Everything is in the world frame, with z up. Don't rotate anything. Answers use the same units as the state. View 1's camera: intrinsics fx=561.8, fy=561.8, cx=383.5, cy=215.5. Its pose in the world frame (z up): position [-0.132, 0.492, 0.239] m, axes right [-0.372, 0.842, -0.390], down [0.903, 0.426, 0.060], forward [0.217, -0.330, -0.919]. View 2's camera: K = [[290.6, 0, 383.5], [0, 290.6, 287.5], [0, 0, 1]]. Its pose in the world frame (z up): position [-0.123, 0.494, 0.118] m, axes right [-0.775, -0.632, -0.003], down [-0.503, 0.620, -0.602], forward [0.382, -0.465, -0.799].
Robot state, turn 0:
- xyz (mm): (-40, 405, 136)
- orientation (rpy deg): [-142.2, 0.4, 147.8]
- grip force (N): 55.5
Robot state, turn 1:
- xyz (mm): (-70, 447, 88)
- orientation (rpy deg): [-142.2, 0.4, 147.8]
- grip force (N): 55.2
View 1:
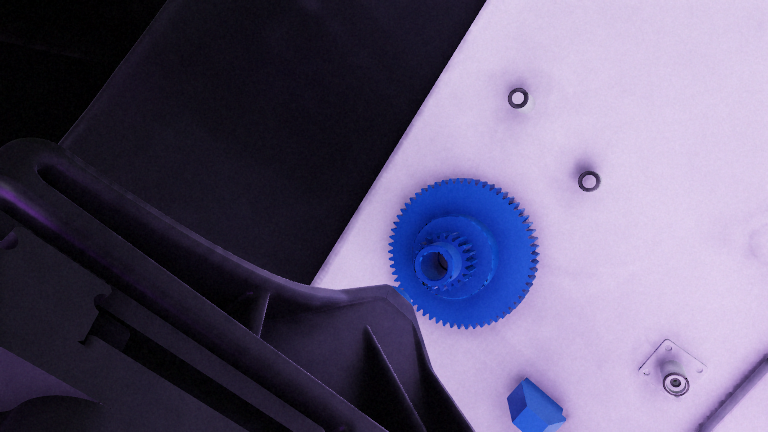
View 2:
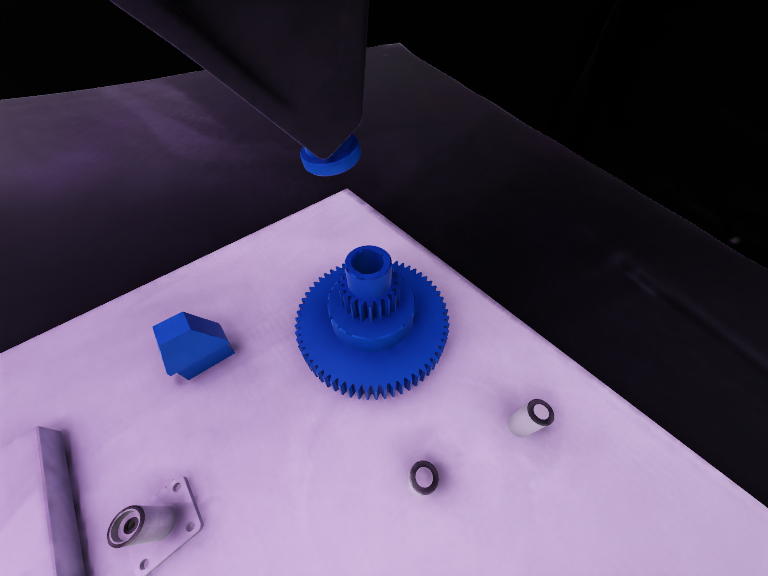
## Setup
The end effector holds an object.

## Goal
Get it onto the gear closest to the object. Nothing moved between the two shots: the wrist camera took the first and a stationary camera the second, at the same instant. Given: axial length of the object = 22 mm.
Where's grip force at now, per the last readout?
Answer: 55.2 N
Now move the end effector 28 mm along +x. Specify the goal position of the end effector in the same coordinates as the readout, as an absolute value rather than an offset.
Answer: (-42, 447, 88)
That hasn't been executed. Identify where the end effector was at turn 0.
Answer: (-40, 405, 136)
